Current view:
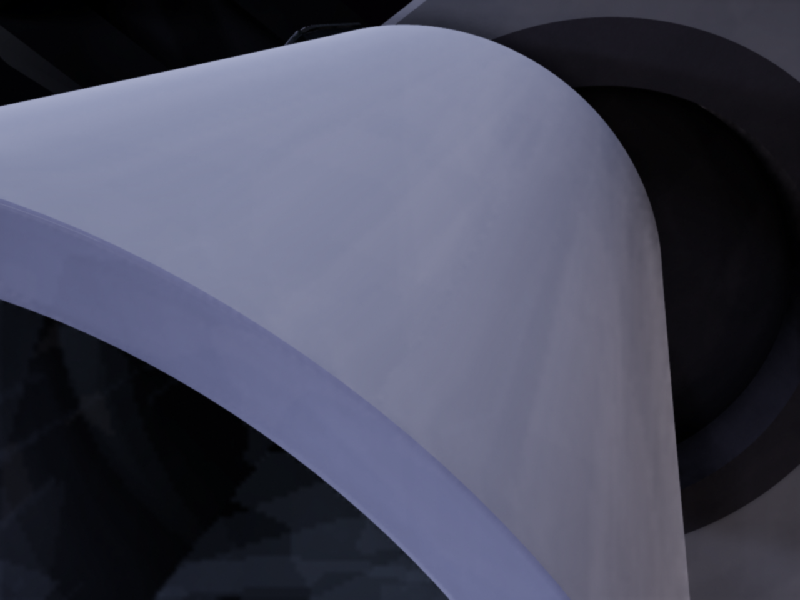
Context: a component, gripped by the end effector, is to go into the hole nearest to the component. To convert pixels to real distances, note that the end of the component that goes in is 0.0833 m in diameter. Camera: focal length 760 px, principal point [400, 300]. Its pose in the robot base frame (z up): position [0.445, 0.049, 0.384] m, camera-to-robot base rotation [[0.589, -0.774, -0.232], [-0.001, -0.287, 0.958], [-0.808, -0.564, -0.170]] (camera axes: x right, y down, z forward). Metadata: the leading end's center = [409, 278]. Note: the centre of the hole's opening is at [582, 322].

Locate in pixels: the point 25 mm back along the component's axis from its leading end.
[362, 341]
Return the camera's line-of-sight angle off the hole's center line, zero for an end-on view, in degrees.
25
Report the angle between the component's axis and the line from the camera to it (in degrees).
27
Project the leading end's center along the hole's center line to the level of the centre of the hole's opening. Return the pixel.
[412, 258]
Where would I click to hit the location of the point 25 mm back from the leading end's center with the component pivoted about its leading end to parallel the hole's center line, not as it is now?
[399, 338]
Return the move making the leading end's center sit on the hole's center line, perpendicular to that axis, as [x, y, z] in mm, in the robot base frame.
[9.2, -1.0, -33.6]
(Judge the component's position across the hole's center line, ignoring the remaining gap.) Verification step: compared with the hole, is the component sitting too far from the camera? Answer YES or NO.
NO
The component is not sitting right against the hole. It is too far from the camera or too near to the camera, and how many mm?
Too near to the camera, by 18.0 mm.
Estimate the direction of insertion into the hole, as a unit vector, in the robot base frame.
[0.11, 0.99, 0.00]
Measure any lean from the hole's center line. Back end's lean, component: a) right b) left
b
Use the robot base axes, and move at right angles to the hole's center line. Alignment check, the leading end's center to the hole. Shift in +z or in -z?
-z
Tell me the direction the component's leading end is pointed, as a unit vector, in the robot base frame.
[0.26, 0.95, -0.16]
